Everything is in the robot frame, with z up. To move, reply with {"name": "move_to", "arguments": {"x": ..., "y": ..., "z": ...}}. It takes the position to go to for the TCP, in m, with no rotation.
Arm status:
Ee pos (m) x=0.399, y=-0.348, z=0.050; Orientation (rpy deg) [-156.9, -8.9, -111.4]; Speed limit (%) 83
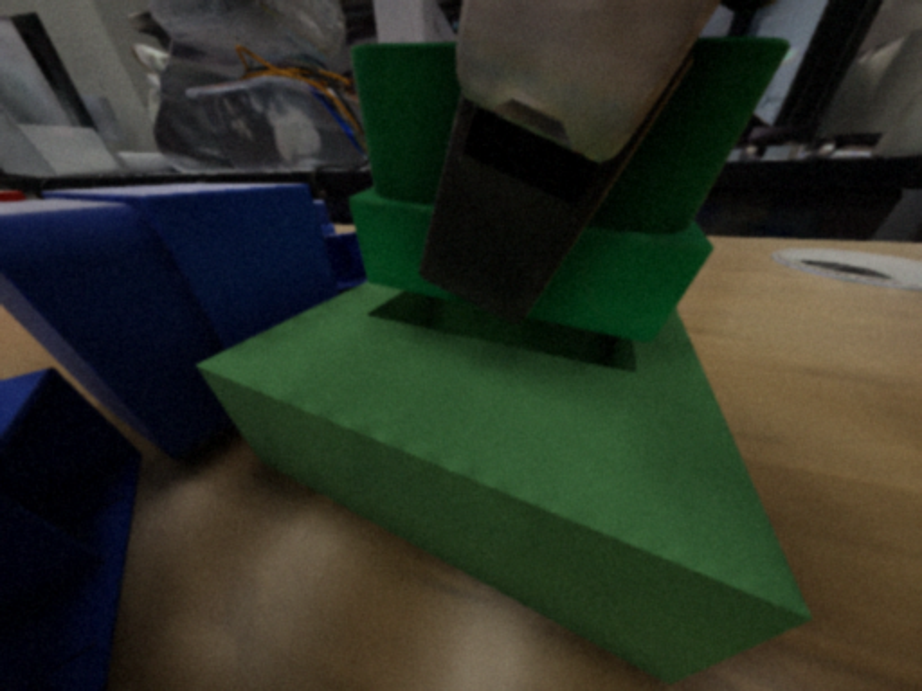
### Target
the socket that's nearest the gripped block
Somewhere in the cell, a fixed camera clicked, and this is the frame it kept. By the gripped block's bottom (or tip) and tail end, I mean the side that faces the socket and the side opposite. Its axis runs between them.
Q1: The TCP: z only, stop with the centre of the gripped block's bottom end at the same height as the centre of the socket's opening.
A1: {"name": "move_to", "arguments": {"x": 0.399, "y": -0.348, "z": 0.040}}

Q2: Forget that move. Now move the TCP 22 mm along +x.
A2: {"name": "move_to", "arguments": {"x": 0.421, "y": -0.348, "z": 0.050}}
